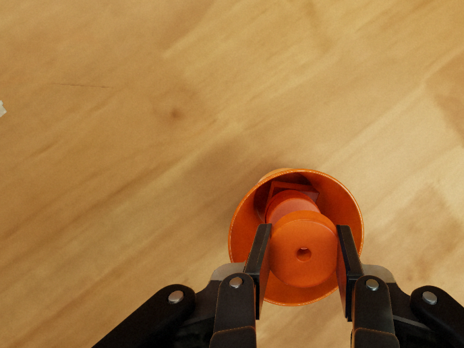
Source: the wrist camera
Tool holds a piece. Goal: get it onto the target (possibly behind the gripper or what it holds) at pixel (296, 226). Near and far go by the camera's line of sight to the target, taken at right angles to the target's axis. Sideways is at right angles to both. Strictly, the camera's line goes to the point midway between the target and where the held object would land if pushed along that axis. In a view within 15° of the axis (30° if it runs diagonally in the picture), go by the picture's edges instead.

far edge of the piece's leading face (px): x=316, y=272
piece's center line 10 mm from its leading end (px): x=304, y=254
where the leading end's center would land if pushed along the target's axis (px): x=295, y=220
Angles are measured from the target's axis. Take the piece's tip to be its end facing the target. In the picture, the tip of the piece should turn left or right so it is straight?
left
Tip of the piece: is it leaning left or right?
Right.
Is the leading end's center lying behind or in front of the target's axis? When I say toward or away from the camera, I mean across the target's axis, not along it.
in front
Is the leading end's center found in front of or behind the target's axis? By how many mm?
in front, 3.6 mm
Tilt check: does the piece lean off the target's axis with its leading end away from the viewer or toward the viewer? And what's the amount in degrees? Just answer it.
toward, 6°
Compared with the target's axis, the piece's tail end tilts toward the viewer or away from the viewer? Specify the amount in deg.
away, 6°
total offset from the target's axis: 3.7 mm
